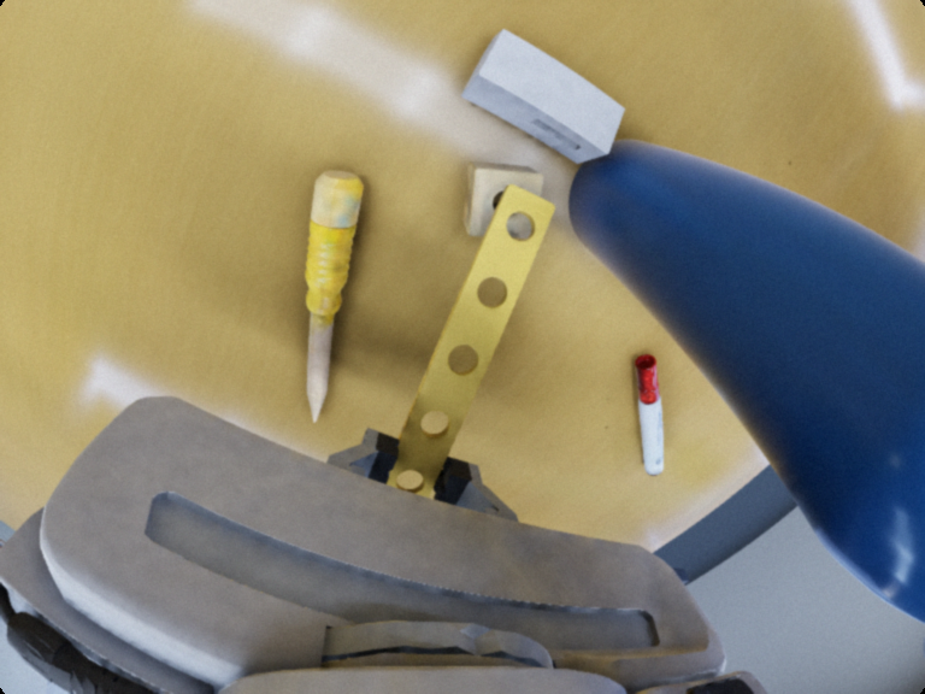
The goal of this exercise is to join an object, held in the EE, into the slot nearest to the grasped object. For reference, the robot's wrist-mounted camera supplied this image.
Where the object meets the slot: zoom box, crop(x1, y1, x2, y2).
crop(330, 20, 700, 390)
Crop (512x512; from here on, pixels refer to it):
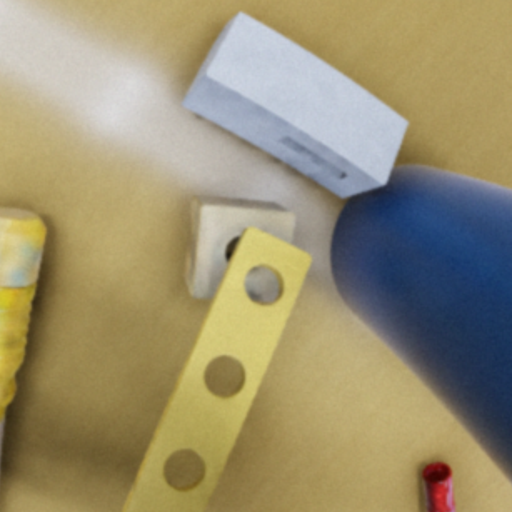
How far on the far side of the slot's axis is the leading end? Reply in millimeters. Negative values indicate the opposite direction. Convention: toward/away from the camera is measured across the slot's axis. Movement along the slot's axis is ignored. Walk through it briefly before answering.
Leading end at [280, 240], slot at [313, 158]
Gap along the axis ≈ 28.1 mm
Pushed straight in, it lands at [311, 166]
Its miss has a component of 8.8 px farther from the camera
Scale that way ≈ 1.39 px/mm
Offset = 8.8 / 1.39 = 6.3 mm
=> 6.3
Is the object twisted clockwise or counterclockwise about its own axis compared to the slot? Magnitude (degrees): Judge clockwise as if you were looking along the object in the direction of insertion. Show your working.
Across its leading end, its midline runs from [249, 224] to [310, 257]
Matched to the slot, that would run from [250, 223] to [308, 257]
So it's rolled about 7° counterclockwise
=> 7 degrees counterclockwise
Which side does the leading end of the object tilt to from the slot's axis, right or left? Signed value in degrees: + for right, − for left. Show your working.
Leading end at [280, 240]
50 mm back along its center line: [215, 388]
If it were straight, that would be at [216, 389]
The difference has a component of 1.8 px left
At about 3.38 px/mm, that's 1.8 / 3.38 = 0.5 mm
Its rear end leans asin(0.5 / 50) = 1° that way, so its leading end points right
=> 1
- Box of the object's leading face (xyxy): [246, 222, 313, 258]
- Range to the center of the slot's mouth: 17.7 cm
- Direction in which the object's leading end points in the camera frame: [0.40, -0.91, -0.09]
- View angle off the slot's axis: 62 degrees
